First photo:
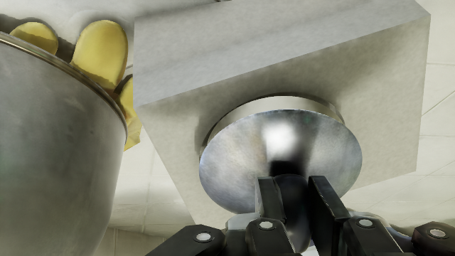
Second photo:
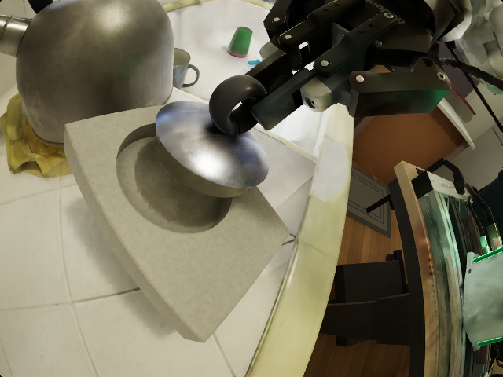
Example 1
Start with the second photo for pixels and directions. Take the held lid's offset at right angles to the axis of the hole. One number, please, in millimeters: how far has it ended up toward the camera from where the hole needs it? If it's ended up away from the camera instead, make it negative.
-14 mm

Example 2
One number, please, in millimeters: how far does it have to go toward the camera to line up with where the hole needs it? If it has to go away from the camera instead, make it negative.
+14 mm

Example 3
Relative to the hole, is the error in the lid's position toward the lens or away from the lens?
Away from the lens

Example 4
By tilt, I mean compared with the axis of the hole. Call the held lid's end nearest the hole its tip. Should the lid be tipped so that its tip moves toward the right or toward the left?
Its tip should move toward the left.

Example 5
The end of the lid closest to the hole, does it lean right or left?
It leans right.

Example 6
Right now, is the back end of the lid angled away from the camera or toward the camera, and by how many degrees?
Away from the camera, 4.8 degrees

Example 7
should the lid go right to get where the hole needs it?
no

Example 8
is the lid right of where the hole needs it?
yes
